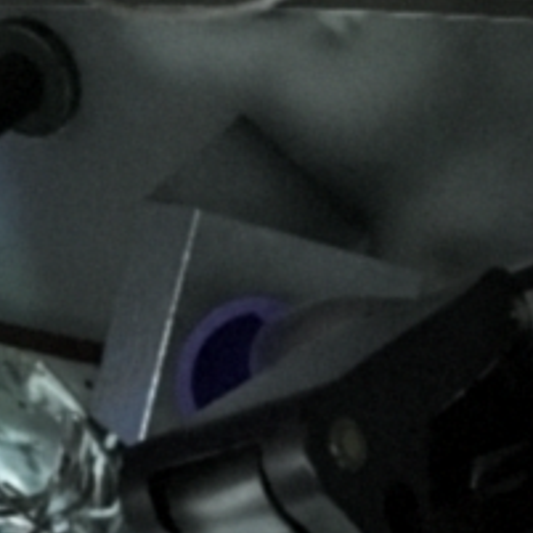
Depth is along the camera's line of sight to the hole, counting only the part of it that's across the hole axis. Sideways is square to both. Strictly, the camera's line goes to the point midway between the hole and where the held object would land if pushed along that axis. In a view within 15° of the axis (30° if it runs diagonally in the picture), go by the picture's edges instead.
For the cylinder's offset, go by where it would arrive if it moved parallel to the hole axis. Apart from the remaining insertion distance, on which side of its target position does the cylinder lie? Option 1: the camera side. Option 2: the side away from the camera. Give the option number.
2
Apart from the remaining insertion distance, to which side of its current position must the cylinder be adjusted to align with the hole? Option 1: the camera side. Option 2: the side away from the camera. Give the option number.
1
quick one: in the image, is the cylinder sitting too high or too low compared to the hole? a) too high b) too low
a
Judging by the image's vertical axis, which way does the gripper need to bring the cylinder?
Down
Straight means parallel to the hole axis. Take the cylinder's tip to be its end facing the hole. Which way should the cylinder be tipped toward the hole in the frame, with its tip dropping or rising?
rising
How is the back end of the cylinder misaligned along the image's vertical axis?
Tilted up
